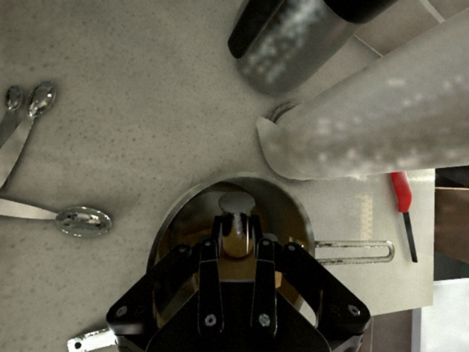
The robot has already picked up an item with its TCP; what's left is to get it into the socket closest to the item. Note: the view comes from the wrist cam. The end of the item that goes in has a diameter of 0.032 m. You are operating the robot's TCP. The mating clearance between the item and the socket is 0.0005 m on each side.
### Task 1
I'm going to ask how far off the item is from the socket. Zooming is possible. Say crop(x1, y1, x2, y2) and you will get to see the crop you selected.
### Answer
crop(180, 190, 280, 290)
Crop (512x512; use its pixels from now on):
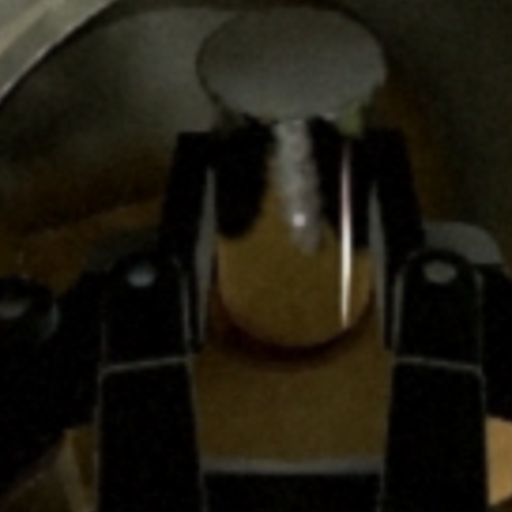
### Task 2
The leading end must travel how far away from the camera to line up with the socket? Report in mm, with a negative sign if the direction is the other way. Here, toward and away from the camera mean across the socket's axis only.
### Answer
-0.4
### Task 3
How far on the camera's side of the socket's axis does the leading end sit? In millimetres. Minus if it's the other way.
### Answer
-0.4
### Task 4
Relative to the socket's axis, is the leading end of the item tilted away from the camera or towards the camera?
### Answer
away
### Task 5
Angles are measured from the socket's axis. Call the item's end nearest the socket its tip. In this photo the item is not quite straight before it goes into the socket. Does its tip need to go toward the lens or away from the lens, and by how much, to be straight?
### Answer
Toward the lens, 4.4°
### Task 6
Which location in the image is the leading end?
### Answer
[295, 283]
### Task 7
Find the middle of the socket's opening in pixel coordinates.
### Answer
[285, 297]
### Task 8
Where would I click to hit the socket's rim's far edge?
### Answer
[284, 242]
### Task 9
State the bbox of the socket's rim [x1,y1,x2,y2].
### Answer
[209, 242, 362, 362]
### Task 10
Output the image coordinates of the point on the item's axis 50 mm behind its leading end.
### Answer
[291, 100]
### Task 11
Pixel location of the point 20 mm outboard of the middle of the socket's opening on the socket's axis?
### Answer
[283, 225]
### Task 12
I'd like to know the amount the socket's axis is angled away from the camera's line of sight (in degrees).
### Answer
43.9°
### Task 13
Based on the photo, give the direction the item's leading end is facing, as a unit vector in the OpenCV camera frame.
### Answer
[0.02, 0.88, 0.47]
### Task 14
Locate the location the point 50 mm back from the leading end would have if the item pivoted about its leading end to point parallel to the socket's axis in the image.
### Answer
[290, 88]
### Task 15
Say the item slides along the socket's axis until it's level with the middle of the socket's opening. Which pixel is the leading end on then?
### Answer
[295, 295]
